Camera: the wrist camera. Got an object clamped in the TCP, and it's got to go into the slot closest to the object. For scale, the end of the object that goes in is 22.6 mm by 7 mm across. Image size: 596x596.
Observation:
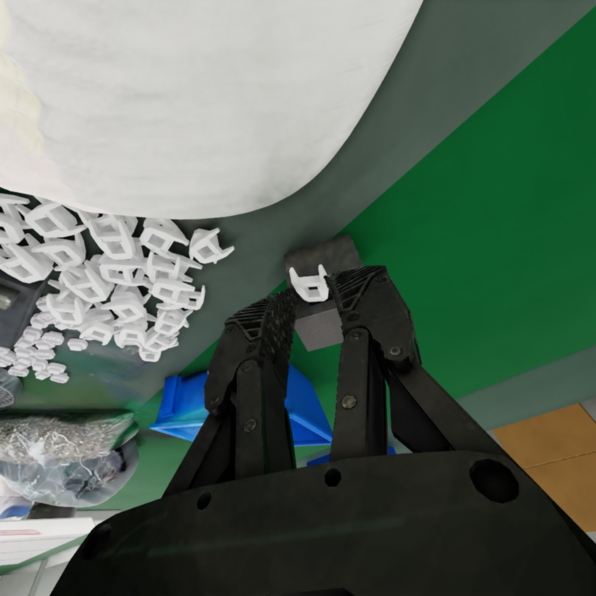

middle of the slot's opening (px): (324,296)
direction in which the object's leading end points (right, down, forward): [0.30, 0.59, 0.75]
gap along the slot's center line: 1 mm
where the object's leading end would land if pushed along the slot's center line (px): (317,299)
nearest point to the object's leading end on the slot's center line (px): (323,295)
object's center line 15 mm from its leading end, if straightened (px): (311,283)
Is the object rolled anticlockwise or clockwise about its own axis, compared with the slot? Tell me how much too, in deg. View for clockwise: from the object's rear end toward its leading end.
17° clockwise
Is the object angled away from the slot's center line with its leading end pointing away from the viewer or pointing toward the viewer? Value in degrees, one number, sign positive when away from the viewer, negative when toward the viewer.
4
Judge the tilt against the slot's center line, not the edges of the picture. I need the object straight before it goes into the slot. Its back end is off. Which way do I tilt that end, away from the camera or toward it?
Away from the camera.
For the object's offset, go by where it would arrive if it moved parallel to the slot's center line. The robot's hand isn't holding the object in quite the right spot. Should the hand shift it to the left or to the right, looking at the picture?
It should shift it to the right.
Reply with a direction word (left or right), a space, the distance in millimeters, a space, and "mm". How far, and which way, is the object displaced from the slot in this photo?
left 5 mm
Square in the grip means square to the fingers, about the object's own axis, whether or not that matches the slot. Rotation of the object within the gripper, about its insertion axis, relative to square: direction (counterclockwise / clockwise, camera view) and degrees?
clockwise, 16°
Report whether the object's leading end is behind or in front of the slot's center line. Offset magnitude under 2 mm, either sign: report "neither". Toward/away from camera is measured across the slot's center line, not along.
neither
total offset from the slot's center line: 5 mm
